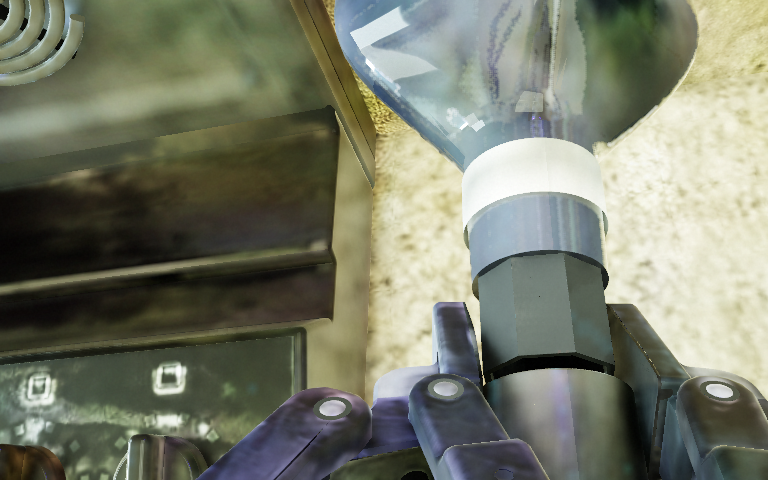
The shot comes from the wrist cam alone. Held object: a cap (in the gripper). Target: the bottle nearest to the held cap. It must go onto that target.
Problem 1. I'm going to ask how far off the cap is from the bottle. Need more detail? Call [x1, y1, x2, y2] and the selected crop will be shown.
[420, 250, 650, 480]
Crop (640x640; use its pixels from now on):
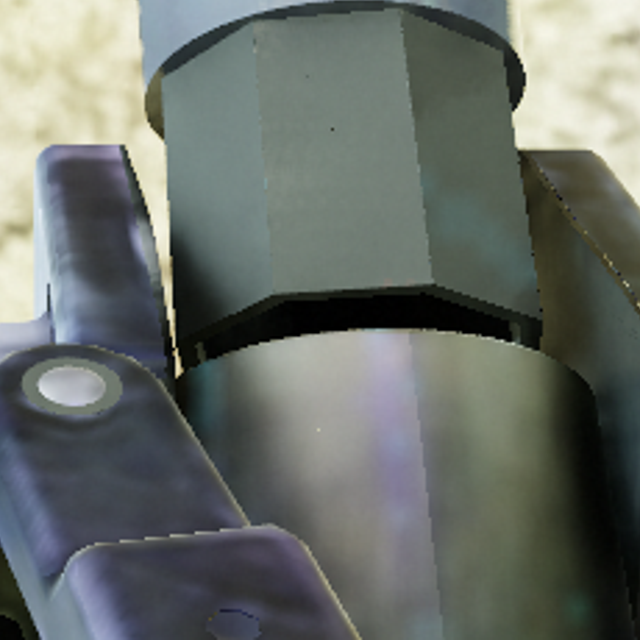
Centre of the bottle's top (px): (357, 360)
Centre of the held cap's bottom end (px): (362, 421)
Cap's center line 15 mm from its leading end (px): (383, 632)
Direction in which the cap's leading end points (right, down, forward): [0.03, -0.83, 0.56]
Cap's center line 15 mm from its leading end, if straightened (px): (383, 634)
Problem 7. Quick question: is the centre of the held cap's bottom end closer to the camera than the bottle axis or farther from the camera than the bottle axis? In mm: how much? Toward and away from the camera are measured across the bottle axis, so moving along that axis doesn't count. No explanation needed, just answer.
Farther, 3 mm
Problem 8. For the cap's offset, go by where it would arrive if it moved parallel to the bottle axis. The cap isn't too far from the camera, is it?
Yes, it is.
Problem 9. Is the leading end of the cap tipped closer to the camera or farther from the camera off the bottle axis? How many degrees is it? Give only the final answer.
Farther, 2°
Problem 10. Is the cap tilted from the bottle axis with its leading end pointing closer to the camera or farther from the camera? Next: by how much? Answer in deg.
Farther, 2°
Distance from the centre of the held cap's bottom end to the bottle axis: 3 mm
